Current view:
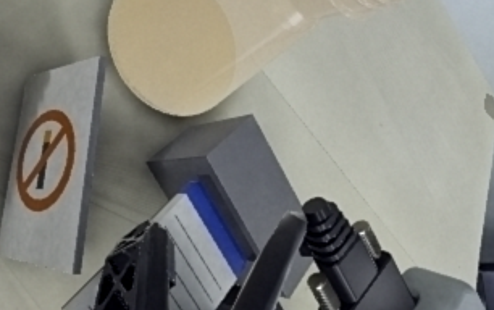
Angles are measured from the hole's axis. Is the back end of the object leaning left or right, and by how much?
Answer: Right, 2°
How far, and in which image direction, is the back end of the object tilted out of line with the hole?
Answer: 2° to the right
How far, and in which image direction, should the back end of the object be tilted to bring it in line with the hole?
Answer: 2° to the left
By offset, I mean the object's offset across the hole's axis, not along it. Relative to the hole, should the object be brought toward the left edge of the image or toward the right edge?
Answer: It should be brought toward the right edge.
